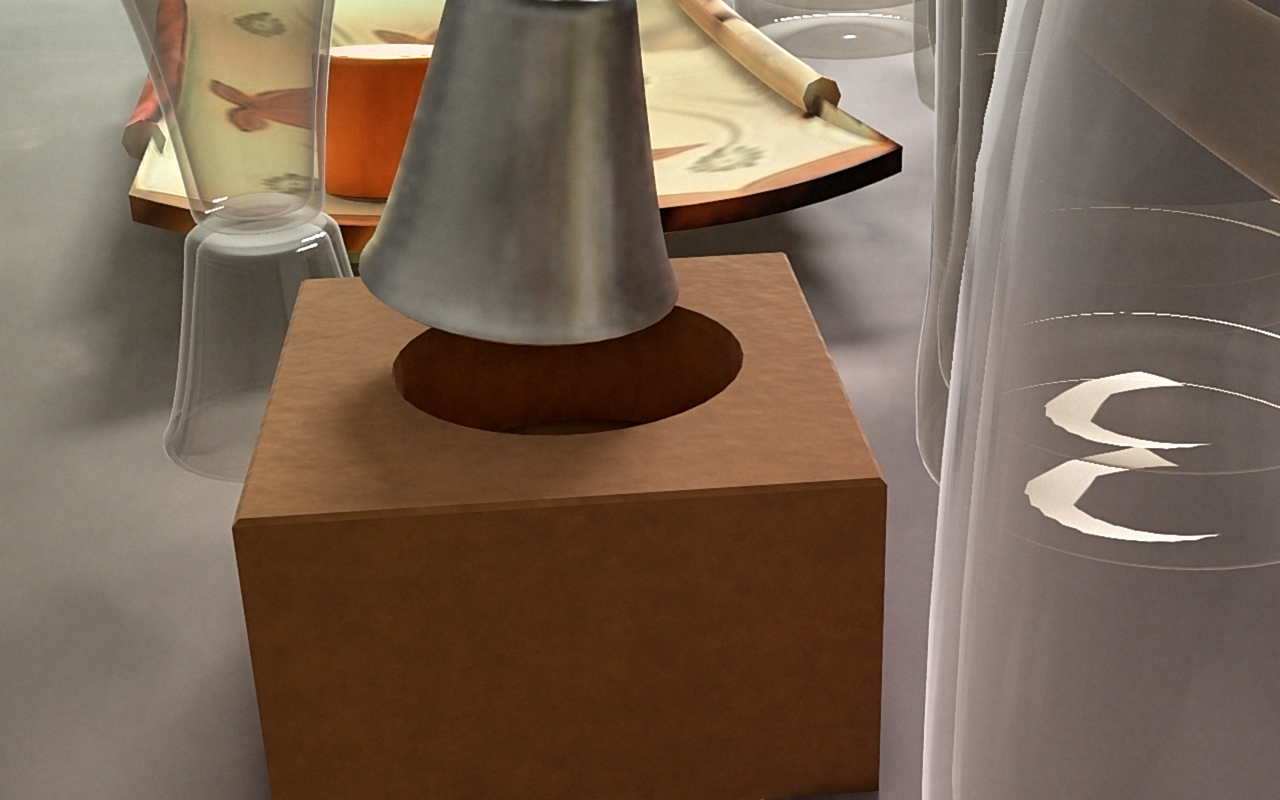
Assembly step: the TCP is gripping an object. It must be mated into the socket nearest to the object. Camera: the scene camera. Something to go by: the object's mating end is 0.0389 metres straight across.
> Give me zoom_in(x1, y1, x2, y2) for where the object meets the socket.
zoom_in(40, 0, 770, 730)
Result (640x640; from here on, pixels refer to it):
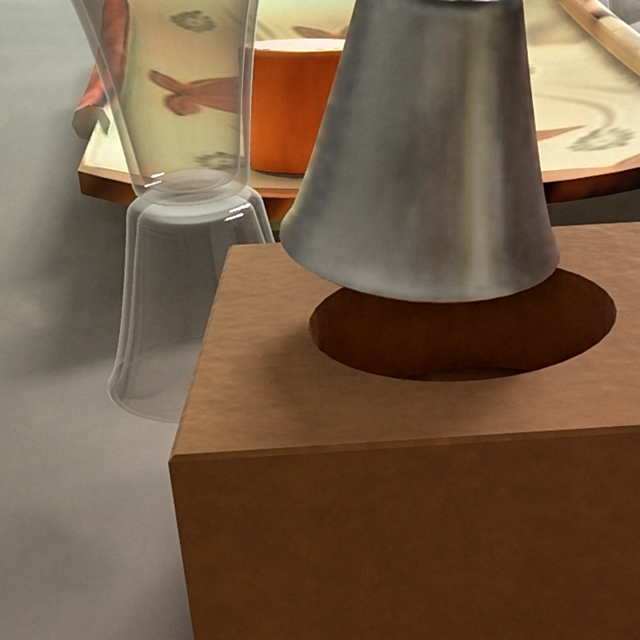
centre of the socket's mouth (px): [462, 314]
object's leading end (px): [420, 244]
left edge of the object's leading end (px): [279, 234]
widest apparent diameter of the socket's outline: 308 px
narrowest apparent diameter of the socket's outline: 122 px
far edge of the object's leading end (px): [420, 192]
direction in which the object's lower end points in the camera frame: [-0.11, 0.88, 0.46]
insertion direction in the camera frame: [0.03, 0.91, 0.42]
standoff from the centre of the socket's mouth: 10 mm
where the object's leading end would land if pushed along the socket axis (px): [425, 311]
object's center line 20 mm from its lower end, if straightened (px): [411, 104]
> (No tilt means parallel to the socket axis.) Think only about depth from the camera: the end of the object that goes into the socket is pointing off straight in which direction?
Away from the camera
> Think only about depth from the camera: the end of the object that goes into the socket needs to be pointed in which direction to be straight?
Toward the camera
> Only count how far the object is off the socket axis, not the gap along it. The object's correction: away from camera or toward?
Toward the camera.
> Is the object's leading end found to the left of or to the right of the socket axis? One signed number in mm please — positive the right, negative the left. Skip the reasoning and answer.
-5
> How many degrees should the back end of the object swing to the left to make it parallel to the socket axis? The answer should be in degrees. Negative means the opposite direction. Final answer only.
7.9
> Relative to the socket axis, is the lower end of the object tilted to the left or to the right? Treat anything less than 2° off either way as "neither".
left
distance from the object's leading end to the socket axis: 6 mm
